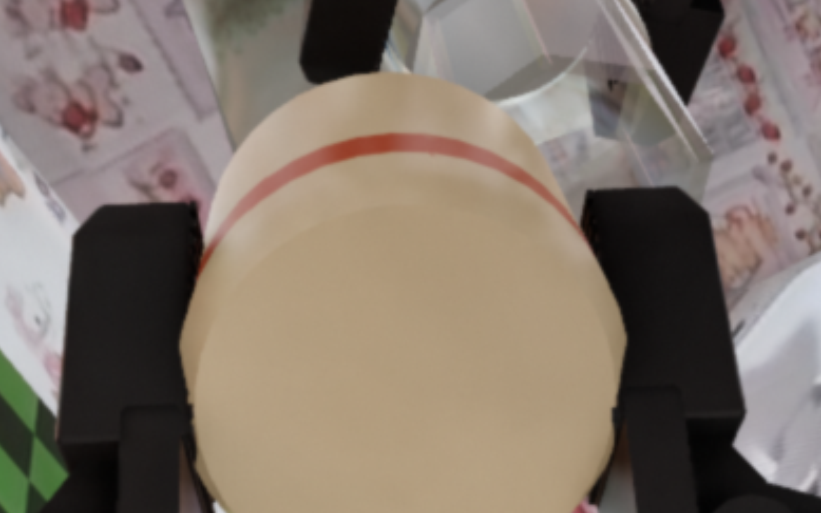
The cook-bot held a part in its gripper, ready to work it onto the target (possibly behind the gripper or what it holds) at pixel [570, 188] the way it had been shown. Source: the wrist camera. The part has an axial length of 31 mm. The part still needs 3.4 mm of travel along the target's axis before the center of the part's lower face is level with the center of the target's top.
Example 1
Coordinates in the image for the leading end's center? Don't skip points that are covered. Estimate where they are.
[387, 246]
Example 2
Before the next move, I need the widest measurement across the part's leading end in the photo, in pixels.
360 px
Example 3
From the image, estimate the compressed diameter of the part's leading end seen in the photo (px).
337 px
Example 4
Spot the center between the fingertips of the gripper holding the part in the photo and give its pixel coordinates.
[390, 225]
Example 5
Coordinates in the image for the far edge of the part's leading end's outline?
[431, 406]
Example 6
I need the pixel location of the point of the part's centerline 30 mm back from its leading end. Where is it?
[405, 397]
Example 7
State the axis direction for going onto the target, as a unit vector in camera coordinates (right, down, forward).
[-0.07, -0.40, 0.91]
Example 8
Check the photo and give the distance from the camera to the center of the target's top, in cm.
14.9 cm
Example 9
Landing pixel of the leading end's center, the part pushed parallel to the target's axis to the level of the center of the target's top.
[384, 229]
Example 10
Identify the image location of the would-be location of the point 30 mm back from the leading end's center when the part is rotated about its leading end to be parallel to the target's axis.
[413, 438]
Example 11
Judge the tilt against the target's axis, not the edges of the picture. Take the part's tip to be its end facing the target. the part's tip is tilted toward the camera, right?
no
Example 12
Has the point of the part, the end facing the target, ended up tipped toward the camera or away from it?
Away from it
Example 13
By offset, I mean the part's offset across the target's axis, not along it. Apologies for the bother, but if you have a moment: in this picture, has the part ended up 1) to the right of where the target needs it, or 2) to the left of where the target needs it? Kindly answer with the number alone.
2
